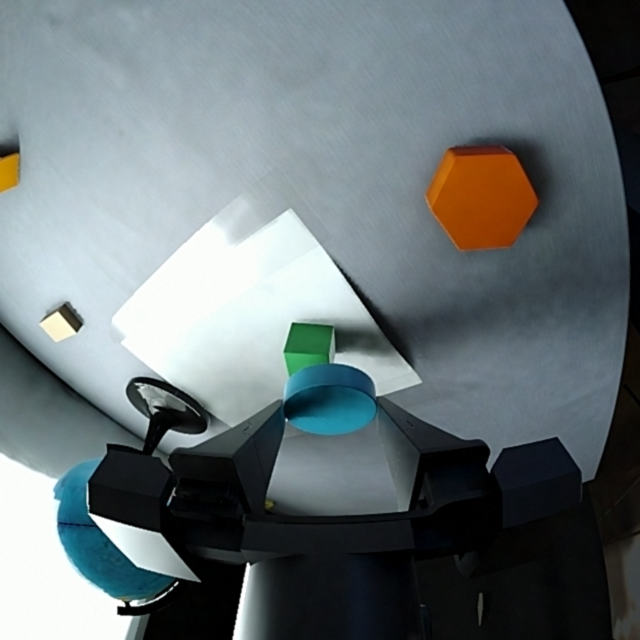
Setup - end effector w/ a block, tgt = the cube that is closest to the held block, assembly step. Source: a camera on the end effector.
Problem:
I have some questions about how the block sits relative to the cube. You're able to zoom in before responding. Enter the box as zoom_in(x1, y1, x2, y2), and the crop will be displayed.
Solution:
zoom_in(240, 270, 430, 460)
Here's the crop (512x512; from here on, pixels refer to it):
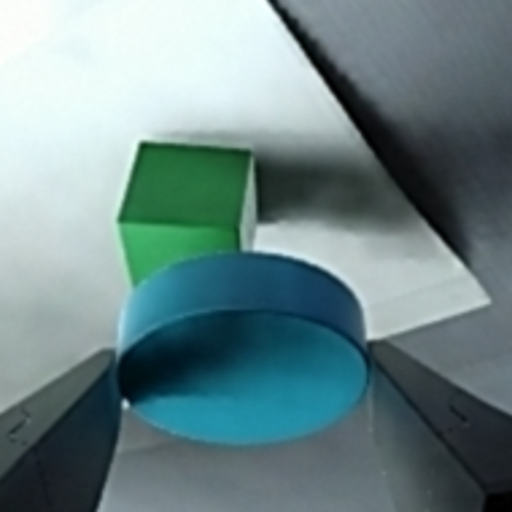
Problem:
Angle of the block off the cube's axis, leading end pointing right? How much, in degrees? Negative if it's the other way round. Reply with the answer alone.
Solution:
-6.8
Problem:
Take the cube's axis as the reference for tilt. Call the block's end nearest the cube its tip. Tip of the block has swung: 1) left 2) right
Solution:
1
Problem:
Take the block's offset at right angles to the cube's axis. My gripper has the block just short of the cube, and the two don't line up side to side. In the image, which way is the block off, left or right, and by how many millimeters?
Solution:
Right, 15.1 mm
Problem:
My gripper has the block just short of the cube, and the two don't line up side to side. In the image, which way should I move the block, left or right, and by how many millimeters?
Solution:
Left, 15.1 mm
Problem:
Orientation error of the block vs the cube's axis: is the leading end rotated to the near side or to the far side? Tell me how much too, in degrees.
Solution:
far side, 2.1°
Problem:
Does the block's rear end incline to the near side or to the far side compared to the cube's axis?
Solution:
near side
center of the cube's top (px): (182, 266)
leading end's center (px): (242, 328)
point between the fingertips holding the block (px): (248, 358)
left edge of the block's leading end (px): (120, 318)
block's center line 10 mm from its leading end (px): (242, 367)
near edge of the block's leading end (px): (260, 249)
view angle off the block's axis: 54.3°
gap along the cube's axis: 13.4 mm
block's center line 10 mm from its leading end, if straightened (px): (236, 367)
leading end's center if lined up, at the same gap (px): (172, 315)
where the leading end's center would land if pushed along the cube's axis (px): (249, 278)
